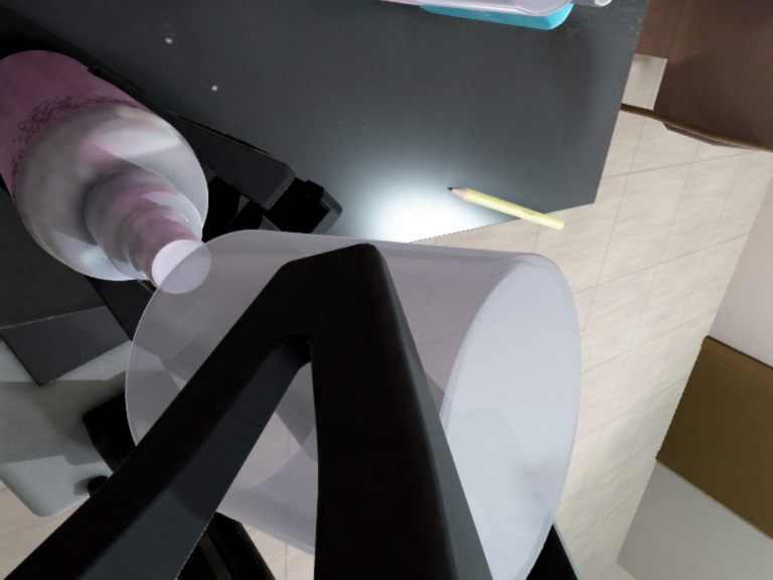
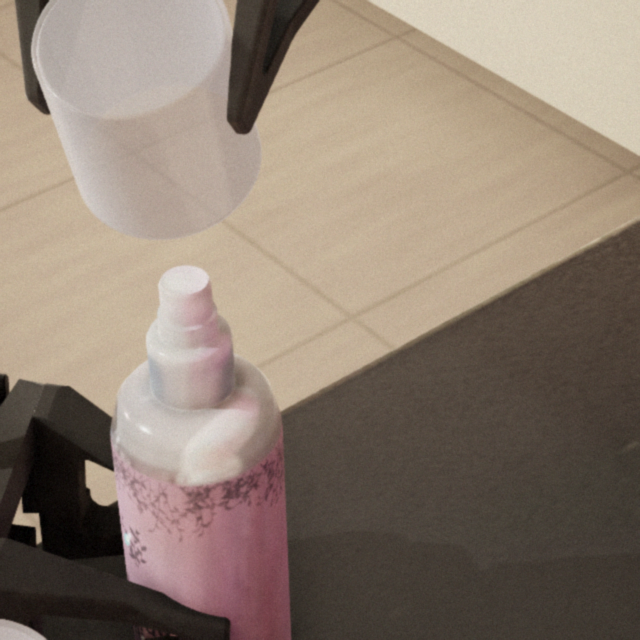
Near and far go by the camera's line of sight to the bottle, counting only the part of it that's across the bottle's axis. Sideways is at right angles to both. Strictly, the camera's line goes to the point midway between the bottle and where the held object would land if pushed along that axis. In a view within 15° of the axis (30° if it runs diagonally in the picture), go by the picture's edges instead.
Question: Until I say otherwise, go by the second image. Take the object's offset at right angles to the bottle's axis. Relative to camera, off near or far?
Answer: Far

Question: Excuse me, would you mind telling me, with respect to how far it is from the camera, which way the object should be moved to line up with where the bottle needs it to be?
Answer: Nearer the camera

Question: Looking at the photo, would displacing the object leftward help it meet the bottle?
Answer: No

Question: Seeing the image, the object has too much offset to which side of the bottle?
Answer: The left

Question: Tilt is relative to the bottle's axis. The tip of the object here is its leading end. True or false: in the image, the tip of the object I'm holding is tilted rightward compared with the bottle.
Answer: True

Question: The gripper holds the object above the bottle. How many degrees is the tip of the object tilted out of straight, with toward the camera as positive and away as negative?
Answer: -22°

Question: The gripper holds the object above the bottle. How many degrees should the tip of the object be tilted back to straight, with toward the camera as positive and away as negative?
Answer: +22°

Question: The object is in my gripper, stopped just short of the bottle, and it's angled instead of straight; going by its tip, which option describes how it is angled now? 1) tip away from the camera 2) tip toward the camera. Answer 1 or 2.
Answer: 1
